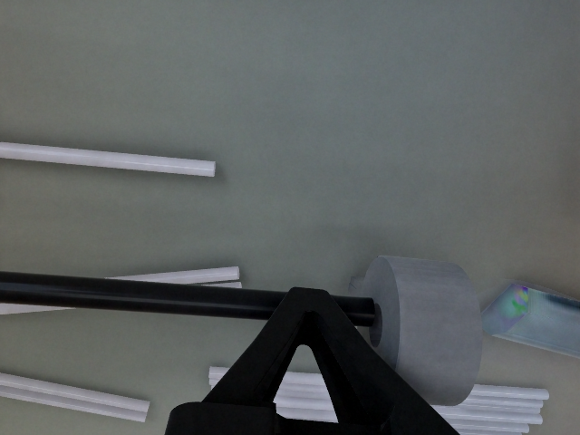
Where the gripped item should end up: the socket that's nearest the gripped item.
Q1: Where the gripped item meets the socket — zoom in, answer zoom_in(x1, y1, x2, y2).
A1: zoom_in(310, 290, 420, 400)
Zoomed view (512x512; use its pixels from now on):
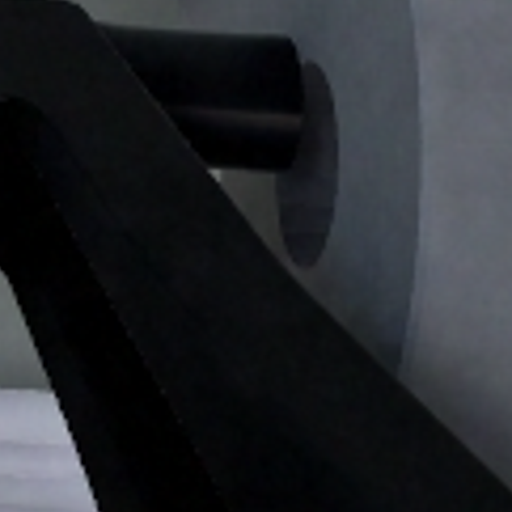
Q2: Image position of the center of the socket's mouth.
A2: [305, 164]
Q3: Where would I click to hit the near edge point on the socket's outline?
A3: [338, 168]
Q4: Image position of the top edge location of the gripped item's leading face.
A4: [283, 34]
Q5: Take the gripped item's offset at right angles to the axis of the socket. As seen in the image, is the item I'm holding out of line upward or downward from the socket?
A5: upward
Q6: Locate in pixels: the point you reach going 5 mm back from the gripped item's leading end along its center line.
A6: [223, 99]
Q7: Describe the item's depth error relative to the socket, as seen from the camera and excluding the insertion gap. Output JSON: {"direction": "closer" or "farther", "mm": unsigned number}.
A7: {"direction": "farther", "mm": 6}
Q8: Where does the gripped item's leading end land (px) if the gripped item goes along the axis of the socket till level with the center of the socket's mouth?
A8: [285, 103]
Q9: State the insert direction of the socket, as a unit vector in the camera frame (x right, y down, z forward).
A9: [0.99, 0.10, 0.09]
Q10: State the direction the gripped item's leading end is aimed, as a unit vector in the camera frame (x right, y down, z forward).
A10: [0.99, 0.09, 0.10]
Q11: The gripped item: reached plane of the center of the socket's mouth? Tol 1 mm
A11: yes
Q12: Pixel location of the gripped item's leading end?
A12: [282, 103]
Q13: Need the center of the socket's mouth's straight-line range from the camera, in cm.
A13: 16.6 cm
